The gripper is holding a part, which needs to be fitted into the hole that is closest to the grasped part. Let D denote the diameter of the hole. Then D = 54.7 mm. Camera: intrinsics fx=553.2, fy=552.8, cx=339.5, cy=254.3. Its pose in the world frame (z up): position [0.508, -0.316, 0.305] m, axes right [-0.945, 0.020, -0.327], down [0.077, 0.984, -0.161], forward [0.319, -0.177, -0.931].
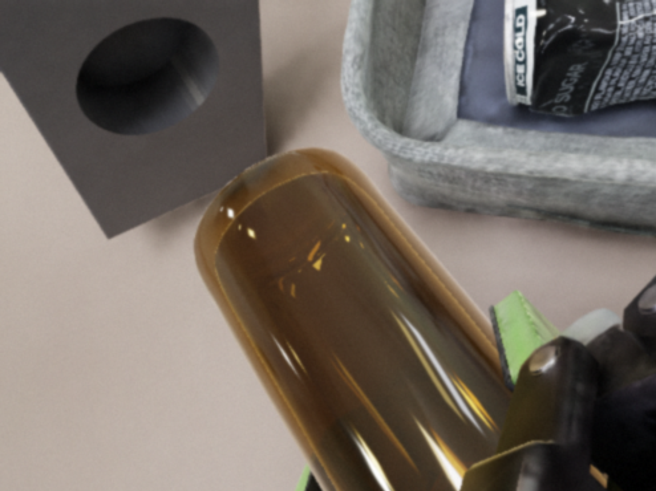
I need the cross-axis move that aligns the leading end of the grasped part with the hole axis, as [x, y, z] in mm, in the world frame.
[14.9, 9.5, -22.4]

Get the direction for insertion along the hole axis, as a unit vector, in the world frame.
[0.54, -0.84, 0.00]

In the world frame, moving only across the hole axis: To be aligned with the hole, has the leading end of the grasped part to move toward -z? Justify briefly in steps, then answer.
Move to the right ≈ -10.7 mm, along [-0.81, -0.52, -0.28]
Move away from the viewer ≈ 26.5 mm, along [0.24, 0.15, -0.96]
z: -10.7 × -0.28 + 26.5 × -0.96 = -22.4 mm
=> Yes

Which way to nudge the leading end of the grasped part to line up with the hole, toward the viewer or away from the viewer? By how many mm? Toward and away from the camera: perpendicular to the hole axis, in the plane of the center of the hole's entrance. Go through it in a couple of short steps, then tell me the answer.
Leading end at [272, 212], hole at [152, 81]
Gap along the axis ≈ 84.5 mm
Pushed straight in, it lands at [147, 15]
Its miss has a component of 59.6 px toward the viewer
Scale that way ≈ 2.25 px/mm
Offset = 59.6 / 2.25 = 26.5 mm
=> 26.5 mm away

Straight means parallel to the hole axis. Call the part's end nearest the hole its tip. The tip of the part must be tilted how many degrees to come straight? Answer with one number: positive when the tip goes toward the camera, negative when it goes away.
+7°

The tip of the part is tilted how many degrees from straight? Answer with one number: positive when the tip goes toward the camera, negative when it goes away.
-7°

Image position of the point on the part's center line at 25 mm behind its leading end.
[319, 278]

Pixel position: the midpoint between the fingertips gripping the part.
[435, 405]

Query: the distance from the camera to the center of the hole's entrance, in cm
22.6 cm

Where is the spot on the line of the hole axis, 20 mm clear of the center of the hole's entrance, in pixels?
[175, 119]

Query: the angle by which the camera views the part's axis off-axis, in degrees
57

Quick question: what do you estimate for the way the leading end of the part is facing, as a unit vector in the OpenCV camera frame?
[-0.54, -0.72, 0.43]

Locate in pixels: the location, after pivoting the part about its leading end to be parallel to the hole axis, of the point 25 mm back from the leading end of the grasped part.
[318, 284]

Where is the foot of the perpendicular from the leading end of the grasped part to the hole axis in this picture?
[261, 261]
